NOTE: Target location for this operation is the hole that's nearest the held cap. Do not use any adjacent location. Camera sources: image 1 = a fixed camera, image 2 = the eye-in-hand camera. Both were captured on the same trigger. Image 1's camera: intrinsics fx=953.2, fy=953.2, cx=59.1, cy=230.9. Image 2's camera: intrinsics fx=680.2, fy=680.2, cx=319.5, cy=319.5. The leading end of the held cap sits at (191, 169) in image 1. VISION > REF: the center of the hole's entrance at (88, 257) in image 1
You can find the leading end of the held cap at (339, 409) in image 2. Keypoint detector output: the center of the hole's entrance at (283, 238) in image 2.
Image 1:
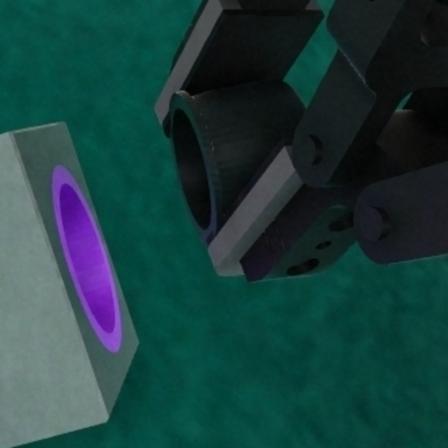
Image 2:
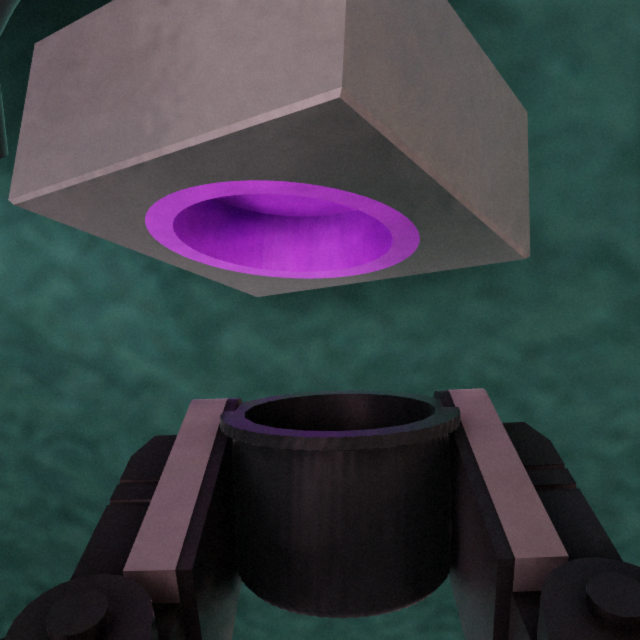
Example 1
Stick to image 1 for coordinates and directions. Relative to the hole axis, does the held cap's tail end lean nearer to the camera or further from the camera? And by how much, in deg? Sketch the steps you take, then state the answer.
If it were straight, the held cap would be seen about 86° from end-on
It's seen about 103° from end-on
Its tail end leans 103 - 86 = 17° further from the camera, so its leading end points nearer to the camera
Answer: 17 deg further

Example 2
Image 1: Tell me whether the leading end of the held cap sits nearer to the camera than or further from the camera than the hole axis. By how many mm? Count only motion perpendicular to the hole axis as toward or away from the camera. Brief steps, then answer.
Image 1: leading end at (191, 169), hole at (88, 257)
Image 2: leading end at (339, 409), hole at (283, 238)
Let g be the gap along the axis, d the offset away from image 1's camera, and s the offset downward in image 1
s ≈ -11.0 mm
In image 1 it looks 25.1 mm out along the axis: 0.98 g + 0.2 d + 0.01 s = 25.1
In image 2 it looks 9.0 mm across the axis (right is positive): 0.56 d - 0.83 s = 9.0
Solving: g = 25.8 mm, d = -0.2 mm
Answer: 0.2 mm nearer

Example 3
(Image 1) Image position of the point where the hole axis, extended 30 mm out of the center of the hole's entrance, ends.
(227, 214)

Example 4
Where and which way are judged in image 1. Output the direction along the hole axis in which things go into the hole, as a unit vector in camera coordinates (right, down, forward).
[-0.93, 0.29, 0.22]

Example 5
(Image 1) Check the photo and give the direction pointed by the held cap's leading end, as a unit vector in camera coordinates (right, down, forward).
[-0.97, 0.23, -0.07]

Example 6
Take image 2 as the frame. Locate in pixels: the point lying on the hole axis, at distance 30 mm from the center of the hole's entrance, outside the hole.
(269, 440)

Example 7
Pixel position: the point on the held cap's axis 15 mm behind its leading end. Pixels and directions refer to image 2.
(342, 520)

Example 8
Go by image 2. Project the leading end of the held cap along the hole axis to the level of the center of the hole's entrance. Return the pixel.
(347, 228)

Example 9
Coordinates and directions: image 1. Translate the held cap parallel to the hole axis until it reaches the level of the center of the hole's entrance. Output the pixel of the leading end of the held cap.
(72, 207)
